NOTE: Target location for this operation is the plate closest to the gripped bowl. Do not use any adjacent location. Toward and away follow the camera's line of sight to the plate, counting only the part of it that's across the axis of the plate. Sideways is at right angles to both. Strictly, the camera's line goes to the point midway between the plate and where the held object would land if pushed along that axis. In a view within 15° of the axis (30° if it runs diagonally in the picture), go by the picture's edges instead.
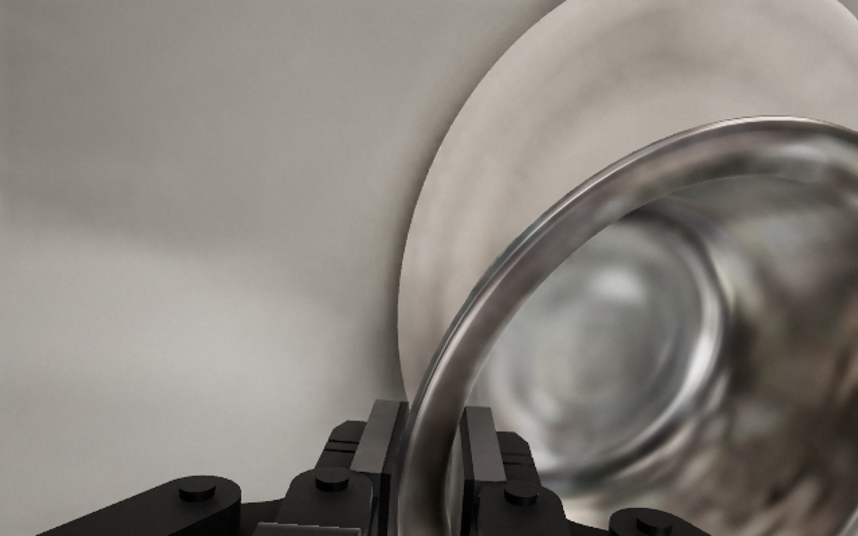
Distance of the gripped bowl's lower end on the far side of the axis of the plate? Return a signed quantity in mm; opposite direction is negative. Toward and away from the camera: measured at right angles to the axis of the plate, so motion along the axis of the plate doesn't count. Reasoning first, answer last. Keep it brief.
Leading end at (591, 349), plate at (699, 286)
Gap along the axis ≈ 10.7 mm
Pushed straight in, it lands at (570, 336)
Its miss has a component of 93.8 px towards the camera
Scale that way ≈ 2.83 px/mm
Offset = 93.8 / 2.83 = 33.1 mm
So: -33.1
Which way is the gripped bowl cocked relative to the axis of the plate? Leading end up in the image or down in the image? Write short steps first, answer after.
Leading end at (591, 349)
30 mm back along its center line: (661, 407)
If it were straight, that would be at (665, 393)
The difference has a component of 15.0 px down in the image
At about 4.43 px/mm, that's 15.0 / 4.43 = 3.4 mm
Its tail end leans asin(3.4 / 30) = 7° that way, so its leading end points up in the image
So: Up
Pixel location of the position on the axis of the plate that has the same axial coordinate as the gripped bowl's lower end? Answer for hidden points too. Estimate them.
(725, 295)
